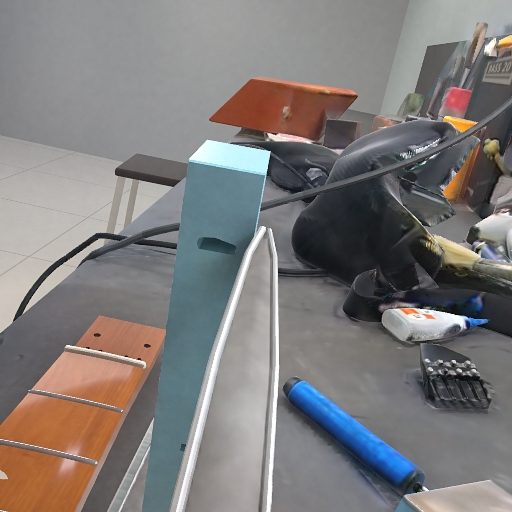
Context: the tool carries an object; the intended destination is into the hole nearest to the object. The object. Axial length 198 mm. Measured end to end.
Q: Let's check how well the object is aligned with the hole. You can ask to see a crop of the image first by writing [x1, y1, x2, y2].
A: [150, 150, 390, 390]
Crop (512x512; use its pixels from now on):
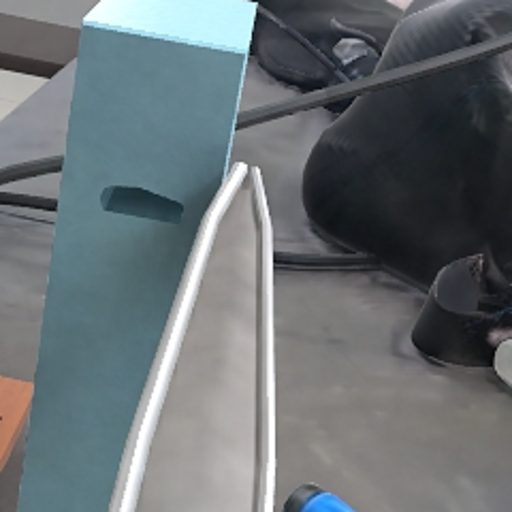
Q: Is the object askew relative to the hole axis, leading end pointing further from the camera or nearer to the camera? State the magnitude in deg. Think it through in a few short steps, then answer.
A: Leading end at [246, 169]
30 mm back along its center line: [219, 339]
If it were straight, that would be at [229, 285]
The difference has a component of 55.9 px further from the camera
At about 12.34 px/mm, that's 55.9 / 12.34 = 4.5 mm
Its back end leans asin(4.5 / 30) = 9° that way, so its leading end points nearer to the camera
Answer: 9 deg nearer
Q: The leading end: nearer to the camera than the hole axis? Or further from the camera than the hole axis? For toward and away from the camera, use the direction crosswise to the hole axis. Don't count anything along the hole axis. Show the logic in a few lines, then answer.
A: Leading end at [246, 169], hole at [142, 202]
Gap along the axis ≈ 0.9 mm
Pushed straight in, it lands at [246, 167]
Its miss has a component of 61.6 px nearer to the camera
Scale that way ≈ 9.7 px/mm
Offset = 61.6 / 9.7 = 6.4 mm
Answer: nearer
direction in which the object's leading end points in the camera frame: [0.08, -0.47, 0.88]
